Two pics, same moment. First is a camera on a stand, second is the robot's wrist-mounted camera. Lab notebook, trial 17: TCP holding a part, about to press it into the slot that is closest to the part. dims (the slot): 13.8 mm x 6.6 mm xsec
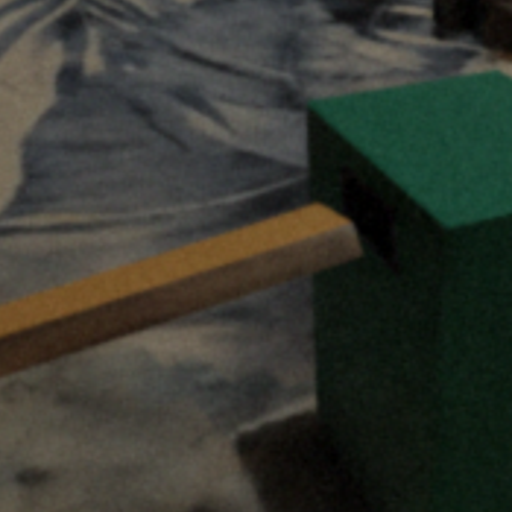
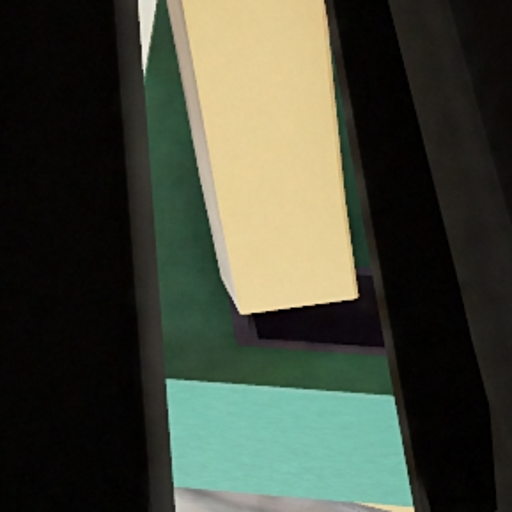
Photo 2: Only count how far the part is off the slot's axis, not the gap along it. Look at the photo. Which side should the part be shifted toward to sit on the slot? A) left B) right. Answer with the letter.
B
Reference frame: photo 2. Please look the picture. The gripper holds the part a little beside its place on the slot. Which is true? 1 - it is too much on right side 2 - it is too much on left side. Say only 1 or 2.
2
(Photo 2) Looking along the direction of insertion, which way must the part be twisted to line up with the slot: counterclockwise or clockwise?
clockwise
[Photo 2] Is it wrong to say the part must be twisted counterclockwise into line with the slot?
Yes
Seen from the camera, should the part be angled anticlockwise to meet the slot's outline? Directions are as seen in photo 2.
No
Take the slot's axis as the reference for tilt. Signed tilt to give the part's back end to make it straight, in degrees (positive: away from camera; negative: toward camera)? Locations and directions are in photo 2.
-6°
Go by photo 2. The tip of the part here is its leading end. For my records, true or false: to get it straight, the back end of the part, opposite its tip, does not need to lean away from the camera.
True
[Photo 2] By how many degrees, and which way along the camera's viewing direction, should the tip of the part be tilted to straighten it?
6° away from the camera
